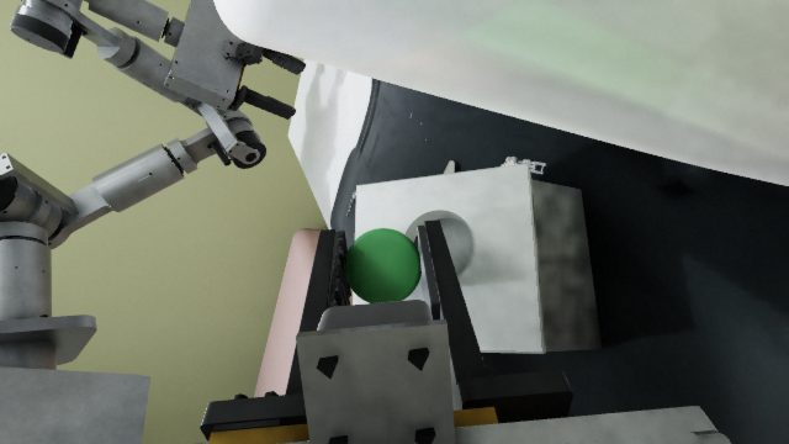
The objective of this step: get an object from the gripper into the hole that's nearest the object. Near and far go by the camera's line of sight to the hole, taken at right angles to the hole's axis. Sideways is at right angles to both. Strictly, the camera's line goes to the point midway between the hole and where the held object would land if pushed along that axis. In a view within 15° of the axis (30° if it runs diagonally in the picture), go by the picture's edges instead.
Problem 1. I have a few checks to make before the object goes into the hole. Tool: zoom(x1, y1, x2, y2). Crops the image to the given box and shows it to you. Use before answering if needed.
zoom(210, 90, 490, 370)
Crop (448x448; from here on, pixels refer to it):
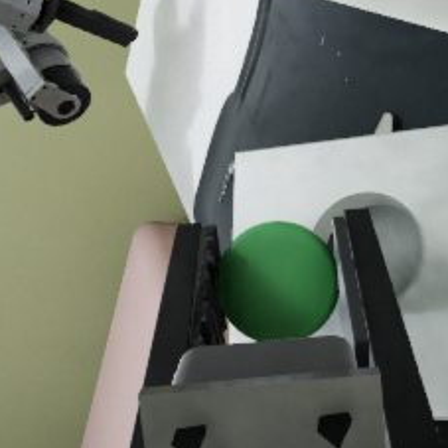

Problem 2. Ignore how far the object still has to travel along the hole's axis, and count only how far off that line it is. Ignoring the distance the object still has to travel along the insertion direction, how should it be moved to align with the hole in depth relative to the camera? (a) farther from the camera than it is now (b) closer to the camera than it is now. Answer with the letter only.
b

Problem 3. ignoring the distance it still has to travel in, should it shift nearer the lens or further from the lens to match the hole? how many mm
nearer the lens, 15 mm

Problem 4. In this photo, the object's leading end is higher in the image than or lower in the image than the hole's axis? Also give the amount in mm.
lower, 19 mm

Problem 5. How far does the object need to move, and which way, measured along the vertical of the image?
19 mm toward the top

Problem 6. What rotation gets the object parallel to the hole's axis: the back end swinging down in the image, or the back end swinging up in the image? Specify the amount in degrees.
up, 2°

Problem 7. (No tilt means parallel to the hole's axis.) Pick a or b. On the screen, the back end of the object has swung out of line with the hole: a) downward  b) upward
a

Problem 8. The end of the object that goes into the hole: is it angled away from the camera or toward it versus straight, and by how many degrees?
Away from the camera, 24°

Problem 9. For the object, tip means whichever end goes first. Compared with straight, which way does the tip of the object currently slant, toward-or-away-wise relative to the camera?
Away from the camera

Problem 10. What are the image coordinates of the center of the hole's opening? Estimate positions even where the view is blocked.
x=364, y=249

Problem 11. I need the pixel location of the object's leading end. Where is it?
x=281, y=275

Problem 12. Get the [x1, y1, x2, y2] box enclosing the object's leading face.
[226, 221, 335, 330]

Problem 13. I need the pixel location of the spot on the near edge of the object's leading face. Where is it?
x=329, y=301

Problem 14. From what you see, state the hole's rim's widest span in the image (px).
118 px

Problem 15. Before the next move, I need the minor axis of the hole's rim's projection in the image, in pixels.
112 px

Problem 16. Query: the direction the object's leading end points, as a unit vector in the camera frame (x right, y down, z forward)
[0.01, 0.02, 1.00]

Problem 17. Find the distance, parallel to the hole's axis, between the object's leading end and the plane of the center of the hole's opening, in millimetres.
10 mm

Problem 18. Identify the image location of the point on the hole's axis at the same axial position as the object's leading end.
x=354, y=241

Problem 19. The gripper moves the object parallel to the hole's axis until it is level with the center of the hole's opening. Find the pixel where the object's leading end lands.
x=294, y=281

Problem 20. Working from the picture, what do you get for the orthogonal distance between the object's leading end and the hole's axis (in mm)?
24 mm
